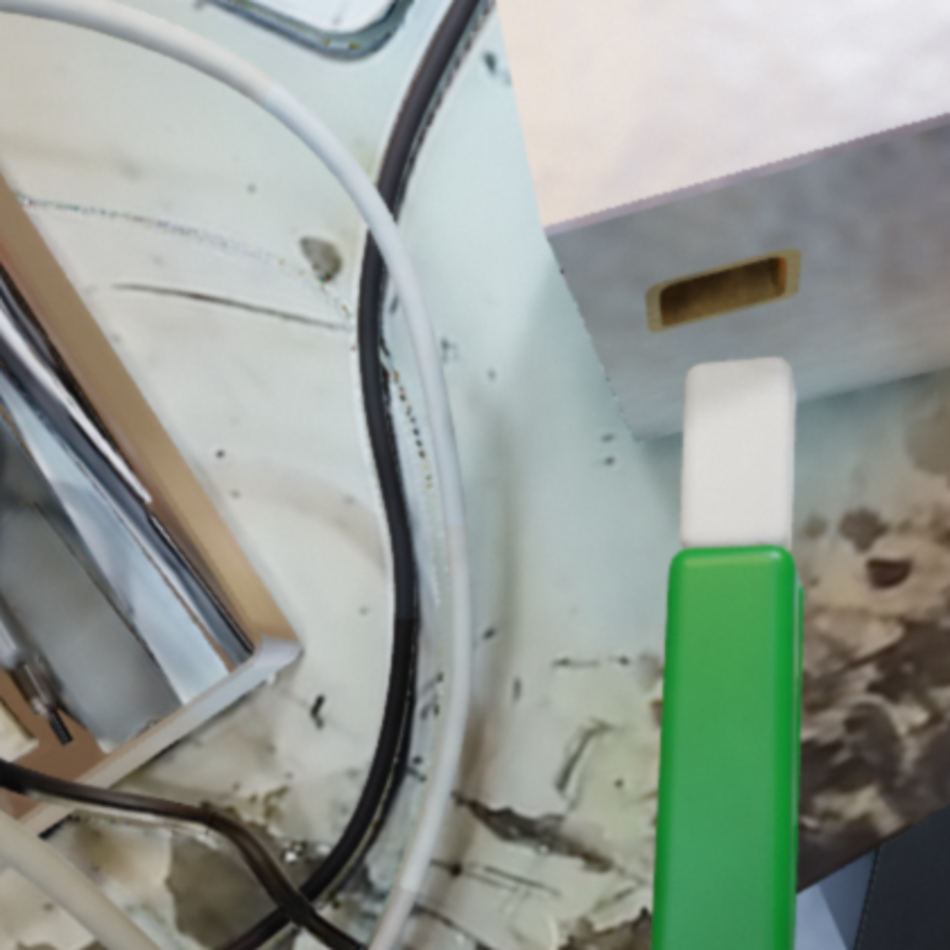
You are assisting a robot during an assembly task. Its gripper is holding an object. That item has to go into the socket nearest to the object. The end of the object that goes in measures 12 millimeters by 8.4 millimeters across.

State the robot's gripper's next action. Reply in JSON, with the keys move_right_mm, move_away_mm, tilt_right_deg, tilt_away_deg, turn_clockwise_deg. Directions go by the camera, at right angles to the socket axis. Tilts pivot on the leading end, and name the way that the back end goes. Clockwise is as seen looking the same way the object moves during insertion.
{"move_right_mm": -0.3, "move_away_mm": 5.3, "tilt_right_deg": 12, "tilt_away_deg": 9, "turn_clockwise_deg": 8}
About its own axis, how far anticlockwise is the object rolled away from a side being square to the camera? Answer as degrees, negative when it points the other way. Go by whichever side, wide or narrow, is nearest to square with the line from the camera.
+9
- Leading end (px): [741, 373]
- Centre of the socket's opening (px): [722, 292]
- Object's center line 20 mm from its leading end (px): [734, 586]
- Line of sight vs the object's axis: 64°
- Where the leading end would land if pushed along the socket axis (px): [720, 267]
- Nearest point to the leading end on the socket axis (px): [741, 390]
